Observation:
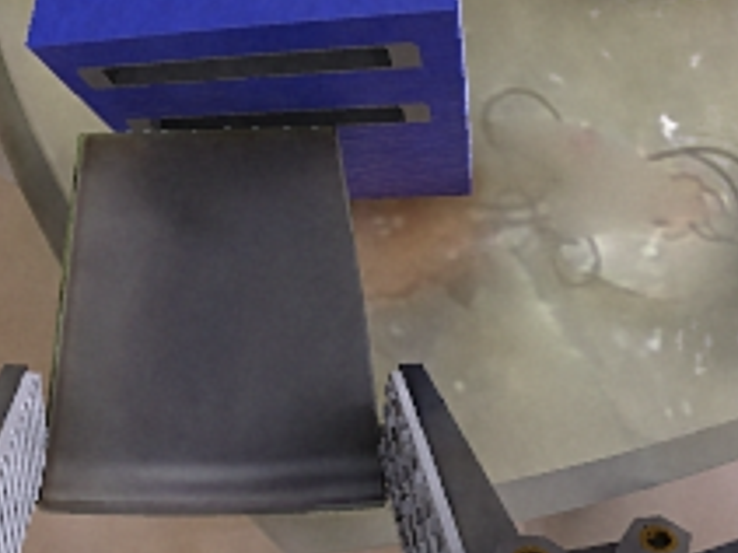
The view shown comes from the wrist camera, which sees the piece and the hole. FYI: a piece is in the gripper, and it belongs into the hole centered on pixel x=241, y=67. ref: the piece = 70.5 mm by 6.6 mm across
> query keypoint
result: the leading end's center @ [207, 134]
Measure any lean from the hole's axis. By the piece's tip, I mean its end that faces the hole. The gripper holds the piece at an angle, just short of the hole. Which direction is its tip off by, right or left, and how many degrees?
Left, 6 degrees
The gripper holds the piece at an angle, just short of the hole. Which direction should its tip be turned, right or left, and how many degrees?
Right, 6 degrees
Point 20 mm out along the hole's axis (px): [235, 141]
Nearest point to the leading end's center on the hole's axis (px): [239, 97]
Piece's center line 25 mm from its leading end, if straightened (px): [198, 222]
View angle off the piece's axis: 47°
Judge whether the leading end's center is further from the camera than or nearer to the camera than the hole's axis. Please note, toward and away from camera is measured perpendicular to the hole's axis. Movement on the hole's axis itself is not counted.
Further
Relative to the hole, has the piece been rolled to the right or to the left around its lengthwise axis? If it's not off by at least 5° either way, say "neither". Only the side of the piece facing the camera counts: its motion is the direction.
Right
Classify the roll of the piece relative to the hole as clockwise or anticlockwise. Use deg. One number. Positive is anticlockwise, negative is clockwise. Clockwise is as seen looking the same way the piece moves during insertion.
-16
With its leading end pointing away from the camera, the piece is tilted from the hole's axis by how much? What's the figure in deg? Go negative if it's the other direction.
20
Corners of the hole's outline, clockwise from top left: [99, 68], [387, 46], [392, 67], [115, 86]
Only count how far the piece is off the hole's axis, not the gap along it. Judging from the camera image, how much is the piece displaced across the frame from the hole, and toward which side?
7.2 mm toward the left
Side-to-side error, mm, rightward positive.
-7.2 mm
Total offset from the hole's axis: 26.4 mm
